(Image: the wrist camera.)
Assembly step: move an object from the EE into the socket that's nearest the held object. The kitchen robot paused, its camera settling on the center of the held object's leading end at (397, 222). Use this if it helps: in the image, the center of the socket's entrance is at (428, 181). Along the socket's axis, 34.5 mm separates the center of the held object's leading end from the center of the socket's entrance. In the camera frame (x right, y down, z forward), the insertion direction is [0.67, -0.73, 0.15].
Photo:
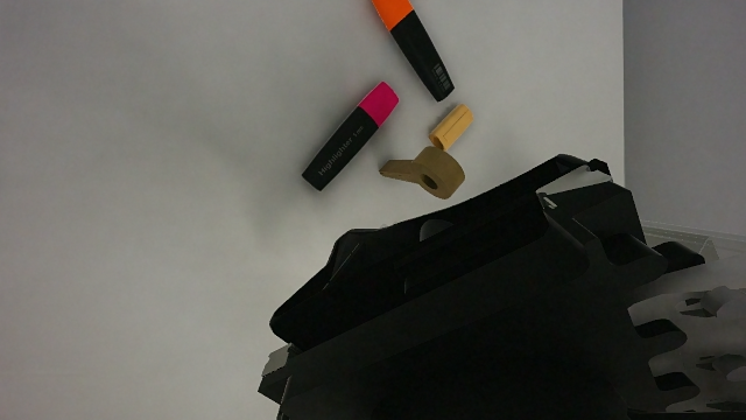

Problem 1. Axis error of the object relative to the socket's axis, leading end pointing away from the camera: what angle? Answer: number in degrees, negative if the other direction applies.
7
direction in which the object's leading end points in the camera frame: [0.68, -0.69, 0.26]
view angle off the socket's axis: 69°
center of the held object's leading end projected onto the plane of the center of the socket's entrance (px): (432, 183)
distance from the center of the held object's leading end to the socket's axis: 2.9 mm
